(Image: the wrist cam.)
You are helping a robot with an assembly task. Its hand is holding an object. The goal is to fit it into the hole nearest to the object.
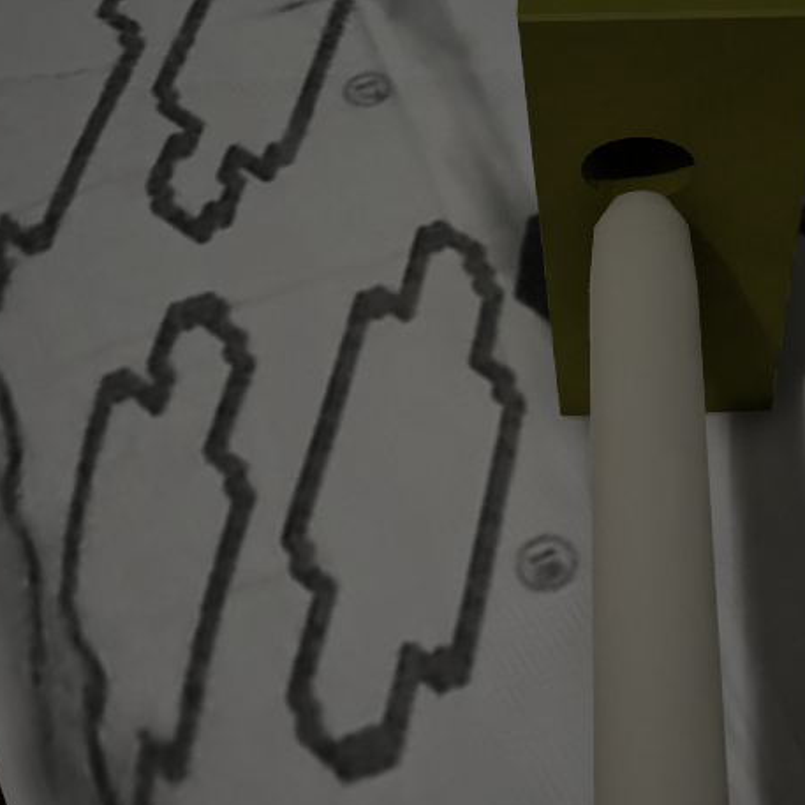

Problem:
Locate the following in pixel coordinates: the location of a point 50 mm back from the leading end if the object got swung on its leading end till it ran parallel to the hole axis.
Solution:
(653, 594)
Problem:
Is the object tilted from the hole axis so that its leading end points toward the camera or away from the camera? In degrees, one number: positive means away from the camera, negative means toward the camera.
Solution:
+1
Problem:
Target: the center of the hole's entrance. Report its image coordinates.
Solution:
(638, 169)
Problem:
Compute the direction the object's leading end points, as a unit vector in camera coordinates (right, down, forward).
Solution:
[-0.03, -0.82, 0.57]
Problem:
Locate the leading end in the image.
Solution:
(640, 204)
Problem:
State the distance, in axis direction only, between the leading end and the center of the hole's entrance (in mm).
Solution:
3 mm
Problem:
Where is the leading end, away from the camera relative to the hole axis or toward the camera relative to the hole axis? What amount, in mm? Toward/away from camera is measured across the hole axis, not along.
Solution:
Away, 3 mm
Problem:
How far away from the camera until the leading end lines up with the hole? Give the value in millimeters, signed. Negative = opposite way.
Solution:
-3
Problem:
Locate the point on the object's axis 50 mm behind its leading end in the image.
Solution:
(654, 591)
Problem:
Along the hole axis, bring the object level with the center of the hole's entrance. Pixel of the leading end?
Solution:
(639, 187)
